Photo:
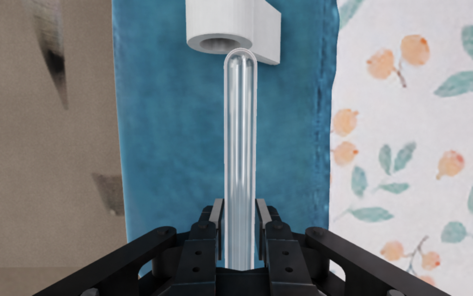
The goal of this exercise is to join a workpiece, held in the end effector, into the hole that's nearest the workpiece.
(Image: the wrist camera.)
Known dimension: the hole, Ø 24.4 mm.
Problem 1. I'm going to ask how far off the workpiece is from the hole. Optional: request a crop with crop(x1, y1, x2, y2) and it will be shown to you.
crop(160, 0, 340, 180)
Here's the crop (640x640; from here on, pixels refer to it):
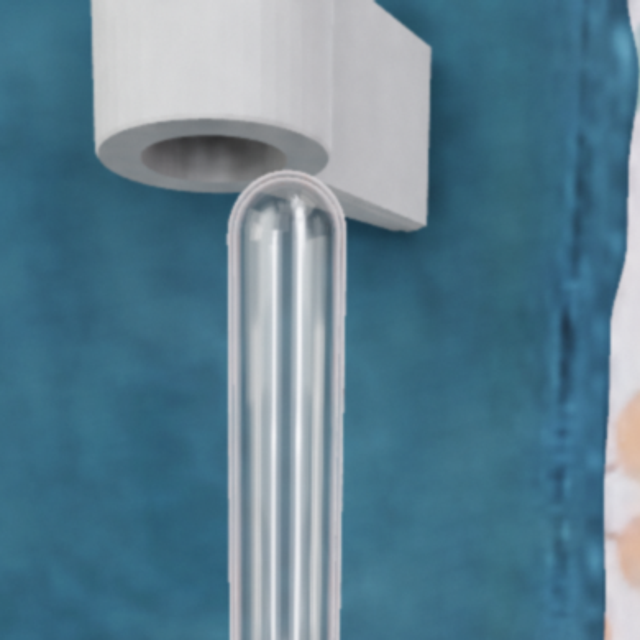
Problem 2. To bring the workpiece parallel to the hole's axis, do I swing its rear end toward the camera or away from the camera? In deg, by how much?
toward, 2°
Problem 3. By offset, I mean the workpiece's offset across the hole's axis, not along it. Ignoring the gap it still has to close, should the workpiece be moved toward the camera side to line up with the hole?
No
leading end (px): [287, 172]
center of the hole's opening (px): [214, 160]
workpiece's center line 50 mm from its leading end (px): [285, 477]
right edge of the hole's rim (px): [287, 161]
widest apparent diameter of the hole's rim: 147 px
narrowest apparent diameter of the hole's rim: 47 px
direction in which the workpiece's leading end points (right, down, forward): [0.00, -0.99, -0.16]
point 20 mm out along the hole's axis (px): [215, 285]
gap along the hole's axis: 2 mm
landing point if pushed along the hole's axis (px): [287, 157]
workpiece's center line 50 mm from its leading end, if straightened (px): [286, 477]
